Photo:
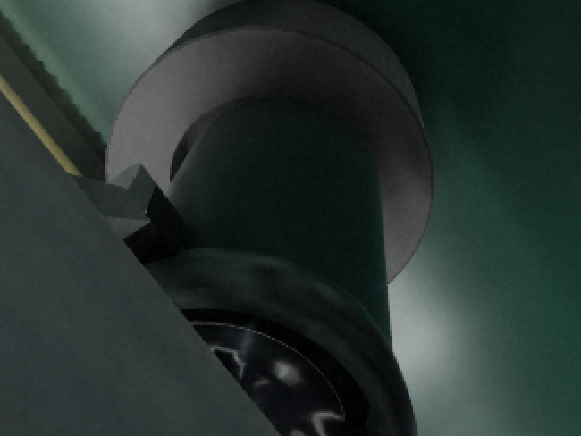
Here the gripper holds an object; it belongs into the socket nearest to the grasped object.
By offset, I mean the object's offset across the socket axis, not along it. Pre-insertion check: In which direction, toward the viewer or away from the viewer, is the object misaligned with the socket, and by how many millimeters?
Toward the viewer, 5.8 mm
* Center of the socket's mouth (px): (265, 188)
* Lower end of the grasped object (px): (282, 182)
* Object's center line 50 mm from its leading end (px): (259, 279)
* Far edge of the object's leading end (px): (262, 259)
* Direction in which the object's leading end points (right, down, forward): [0.12, -0.34, 0.93]
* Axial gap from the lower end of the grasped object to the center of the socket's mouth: 4.4 mm
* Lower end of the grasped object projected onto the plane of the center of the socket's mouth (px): (284, 176)
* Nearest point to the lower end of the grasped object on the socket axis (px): (263, 194)
